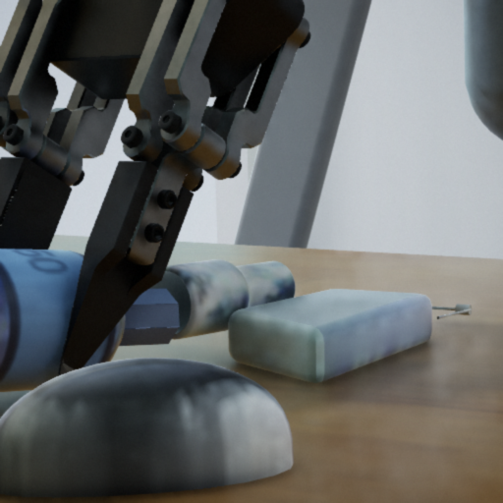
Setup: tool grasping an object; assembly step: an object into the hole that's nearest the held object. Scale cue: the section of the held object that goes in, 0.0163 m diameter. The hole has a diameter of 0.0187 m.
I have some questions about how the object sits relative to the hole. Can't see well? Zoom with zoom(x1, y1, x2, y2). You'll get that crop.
zoom(0, 190, 270, 460)
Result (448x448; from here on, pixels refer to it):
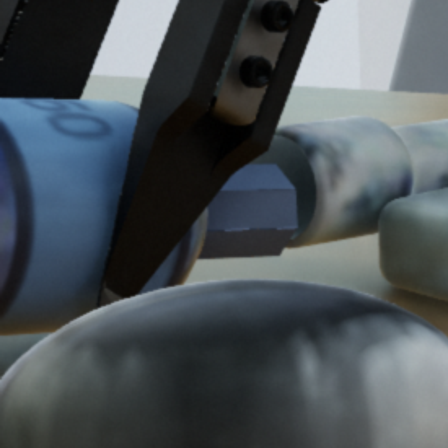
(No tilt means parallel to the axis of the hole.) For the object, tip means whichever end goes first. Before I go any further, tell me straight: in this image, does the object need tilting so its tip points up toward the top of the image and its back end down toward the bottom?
Yes
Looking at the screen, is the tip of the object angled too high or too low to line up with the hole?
Too low
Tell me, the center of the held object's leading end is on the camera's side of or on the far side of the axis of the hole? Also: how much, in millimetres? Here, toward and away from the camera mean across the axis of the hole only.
3.3 mm to the camera's side
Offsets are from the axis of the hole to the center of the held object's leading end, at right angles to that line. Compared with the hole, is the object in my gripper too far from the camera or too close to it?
It's too close to the camera.
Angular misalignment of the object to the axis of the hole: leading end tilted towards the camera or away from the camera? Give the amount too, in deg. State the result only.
1.5° away
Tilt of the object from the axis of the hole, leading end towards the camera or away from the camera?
away
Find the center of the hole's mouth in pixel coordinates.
(279, 188)
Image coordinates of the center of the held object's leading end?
(264, 210)
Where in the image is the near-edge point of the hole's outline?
(315, 182)
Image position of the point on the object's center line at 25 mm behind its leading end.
(160, 213)
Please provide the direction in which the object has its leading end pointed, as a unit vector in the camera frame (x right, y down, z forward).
[0.67, 0.01, 0.74]
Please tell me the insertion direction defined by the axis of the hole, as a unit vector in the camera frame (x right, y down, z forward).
[0.68, -0.09, 0.73]
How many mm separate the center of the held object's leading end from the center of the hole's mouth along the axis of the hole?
7.6 mm
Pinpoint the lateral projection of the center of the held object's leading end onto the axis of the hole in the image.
(248, 193)
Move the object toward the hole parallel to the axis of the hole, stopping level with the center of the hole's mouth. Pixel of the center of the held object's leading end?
(294, 205)
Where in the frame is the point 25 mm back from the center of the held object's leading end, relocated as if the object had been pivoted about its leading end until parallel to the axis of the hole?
(159, 227)
